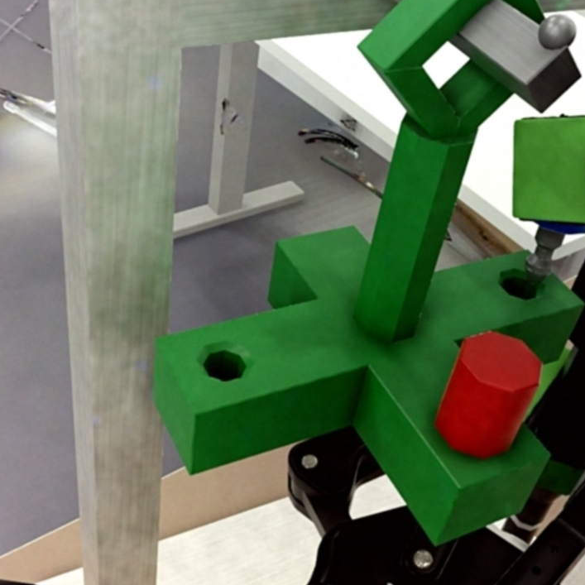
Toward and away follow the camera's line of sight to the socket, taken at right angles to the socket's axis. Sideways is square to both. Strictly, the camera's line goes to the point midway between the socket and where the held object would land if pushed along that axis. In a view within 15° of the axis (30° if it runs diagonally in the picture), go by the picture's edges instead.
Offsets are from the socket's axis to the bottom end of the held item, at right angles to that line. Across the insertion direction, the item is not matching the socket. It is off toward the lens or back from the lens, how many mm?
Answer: Toward the lens, 1.0 mm.
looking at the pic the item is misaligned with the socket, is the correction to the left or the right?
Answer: to the left
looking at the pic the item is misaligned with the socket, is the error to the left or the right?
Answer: to the right
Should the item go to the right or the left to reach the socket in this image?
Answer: The left
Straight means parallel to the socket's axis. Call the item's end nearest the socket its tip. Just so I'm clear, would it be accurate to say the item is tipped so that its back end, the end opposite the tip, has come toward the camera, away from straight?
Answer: No
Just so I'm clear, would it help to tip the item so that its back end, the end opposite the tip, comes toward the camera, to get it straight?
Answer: Yes
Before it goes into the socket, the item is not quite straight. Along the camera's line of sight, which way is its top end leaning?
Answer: Away from the camera
